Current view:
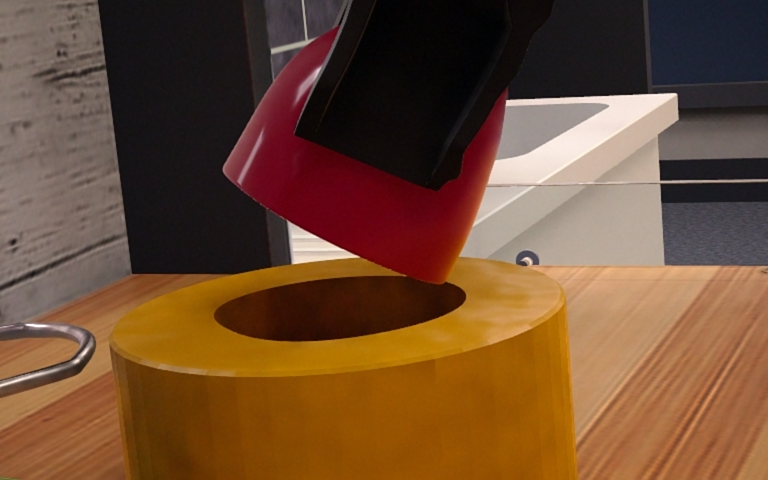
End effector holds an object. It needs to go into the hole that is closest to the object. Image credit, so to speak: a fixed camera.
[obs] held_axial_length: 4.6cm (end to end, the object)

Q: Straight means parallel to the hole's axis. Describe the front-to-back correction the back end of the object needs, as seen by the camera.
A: Leaning toward the camera
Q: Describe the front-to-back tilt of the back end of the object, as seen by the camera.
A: Leaning away from the camera
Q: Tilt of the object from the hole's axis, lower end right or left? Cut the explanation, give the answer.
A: Left
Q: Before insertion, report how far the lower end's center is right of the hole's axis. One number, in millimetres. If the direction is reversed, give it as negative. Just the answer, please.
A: 0
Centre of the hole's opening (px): (337, 305)
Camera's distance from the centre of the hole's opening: 26.2 cm
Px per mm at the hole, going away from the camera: 1.4
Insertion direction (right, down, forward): [0.09, 0.98, 0.20]
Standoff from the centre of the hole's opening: 14 mm
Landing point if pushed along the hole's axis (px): (338, 305)
